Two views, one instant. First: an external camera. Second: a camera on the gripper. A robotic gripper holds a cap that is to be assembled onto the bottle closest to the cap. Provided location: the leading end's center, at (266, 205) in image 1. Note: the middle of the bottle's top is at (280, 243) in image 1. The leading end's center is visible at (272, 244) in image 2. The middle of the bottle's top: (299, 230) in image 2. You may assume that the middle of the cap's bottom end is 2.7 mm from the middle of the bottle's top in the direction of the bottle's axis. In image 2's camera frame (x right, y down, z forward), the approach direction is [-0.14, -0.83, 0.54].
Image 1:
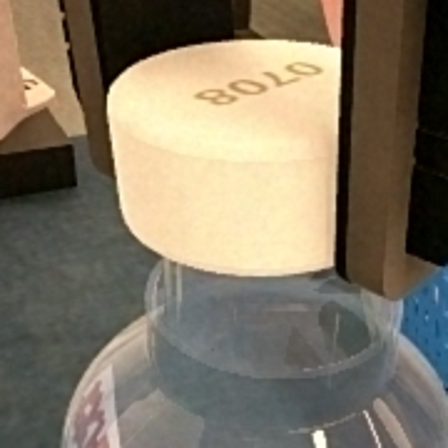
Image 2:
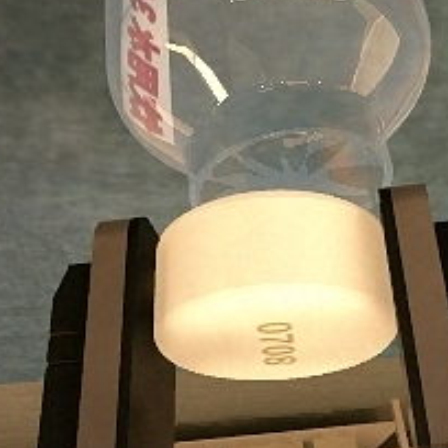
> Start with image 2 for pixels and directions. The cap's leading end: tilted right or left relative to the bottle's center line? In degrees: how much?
Right, 5°
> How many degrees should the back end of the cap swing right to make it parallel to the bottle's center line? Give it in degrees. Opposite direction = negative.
+5
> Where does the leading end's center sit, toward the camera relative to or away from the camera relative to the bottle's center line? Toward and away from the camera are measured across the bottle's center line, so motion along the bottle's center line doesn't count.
Toward
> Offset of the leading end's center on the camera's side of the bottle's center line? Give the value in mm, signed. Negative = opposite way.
+1.8
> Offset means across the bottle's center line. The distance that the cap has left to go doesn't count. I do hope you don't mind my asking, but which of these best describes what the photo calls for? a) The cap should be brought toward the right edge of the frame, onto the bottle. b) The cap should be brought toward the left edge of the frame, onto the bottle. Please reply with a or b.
a
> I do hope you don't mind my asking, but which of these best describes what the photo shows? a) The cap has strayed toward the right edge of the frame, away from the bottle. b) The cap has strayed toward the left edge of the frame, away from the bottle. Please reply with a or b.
b
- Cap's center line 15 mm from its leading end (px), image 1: (263, 94)
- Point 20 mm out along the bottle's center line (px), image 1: (291, 95)
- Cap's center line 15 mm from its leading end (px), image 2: (276, 335)
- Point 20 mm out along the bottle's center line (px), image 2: (319, 347)
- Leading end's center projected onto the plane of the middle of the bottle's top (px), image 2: (270, 229)
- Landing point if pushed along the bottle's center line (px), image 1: (265, 223)
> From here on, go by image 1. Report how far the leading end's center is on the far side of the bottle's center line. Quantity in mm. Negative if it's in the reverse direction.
+4.5
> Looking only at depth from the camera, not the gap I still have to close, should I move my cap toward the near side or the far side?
Toward the near side.
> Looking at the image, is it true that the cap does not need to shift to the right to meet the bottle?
No
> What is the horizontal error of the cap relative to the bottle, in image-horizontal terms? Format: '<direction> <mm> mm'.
left 2.2 mm
